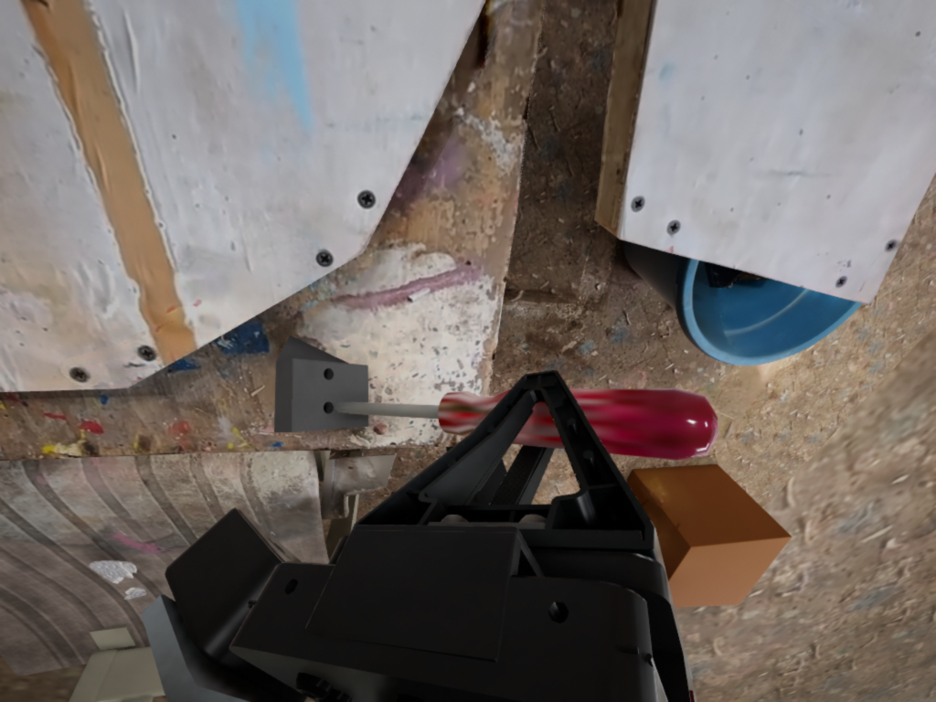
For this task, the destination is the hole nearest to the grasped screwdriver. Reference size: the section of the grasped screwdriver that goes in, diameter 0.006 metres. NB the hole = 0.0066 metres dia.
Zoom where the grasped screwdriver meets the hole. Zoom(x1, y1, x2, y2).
zoom(290, 340, 390, 440)
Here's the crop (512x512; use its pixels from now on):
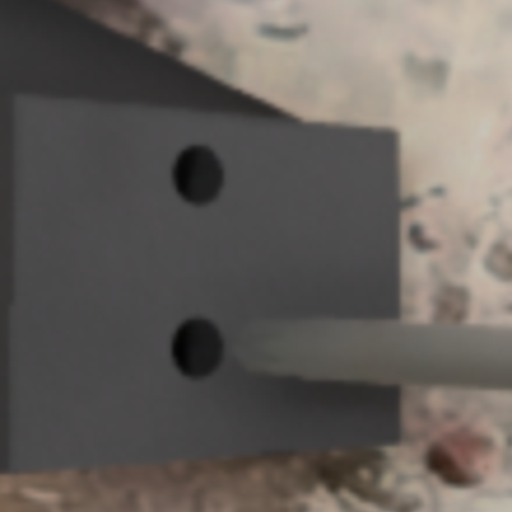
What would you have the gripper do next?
Swing the grasped screwdriver's tail end 4.5° toward the top of the picture, pivoting on its leading end. Shift the grasped screwdriver 3.9 mm away from the viewer. Then push it straight in.
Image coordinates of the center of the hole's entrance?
[197, 348]
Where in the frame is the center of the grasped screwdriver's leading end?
[238, 344]
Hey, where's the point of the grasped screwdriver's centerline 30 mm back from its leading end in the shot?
[444, 355]
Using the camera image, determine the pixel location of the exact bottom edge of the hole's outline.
[198, 379]
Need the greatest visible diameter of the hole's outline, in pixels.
62 px
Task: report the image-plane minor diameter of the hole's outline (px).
50 px
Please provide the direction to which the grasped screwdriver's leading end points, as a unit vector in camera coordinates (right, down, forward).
[-0.84, 0.04, 0.55]
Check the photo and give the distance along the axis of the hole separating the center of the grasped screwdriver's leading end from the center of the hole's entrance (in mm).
11.6 mm
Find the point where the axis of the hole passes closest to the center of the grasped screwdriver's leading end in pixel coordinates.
[268, 343]
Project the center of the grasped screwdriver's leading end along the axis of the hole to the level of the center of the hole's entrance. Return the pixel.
[167, 349]
